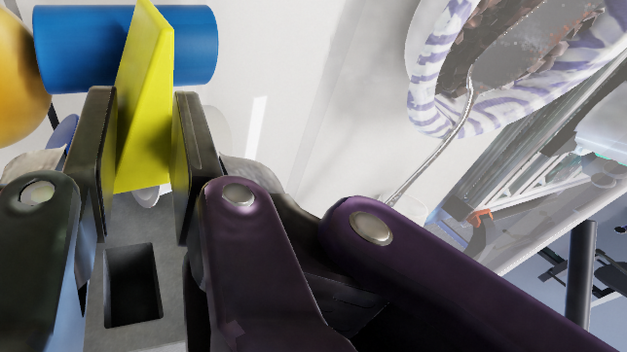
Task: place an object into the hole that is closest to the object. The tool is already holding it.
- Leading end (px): [132, 158]
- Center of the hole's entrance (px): [130, 280]
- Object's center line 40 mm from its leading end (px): [118, 42]
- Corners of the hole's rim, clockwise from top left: [103, 249], [152, 241], [164, 318], [103, 329]
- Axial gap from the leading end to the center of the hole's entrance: 48.2 mm
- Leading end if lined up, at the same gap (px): [120, 201]
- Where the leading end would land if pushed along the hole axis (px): [138, 238]
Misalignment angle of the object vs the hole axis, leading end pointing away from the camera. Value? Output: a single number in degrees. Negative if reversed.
0
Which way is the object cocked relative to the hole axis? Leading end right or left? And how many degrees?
Right, 2°
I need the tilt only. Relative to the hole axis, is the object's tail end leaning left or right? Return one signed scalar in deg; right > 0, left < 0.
-2
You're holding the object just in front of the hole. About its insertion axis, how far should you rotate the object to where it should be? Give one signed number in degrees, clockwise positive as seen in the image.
+4°
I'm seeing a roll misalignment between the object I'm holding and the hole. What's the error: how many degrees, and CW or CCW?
4° CCW
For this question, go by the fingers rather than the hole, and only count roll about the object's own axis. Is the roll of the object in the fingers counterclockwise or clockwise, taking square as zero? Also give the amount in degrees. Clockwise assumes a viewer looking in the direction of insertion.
Counterclockwise, 11°
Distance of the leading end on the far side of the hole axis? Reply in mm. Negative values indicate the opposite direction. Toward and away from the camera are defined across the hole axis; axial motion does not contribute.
18.3
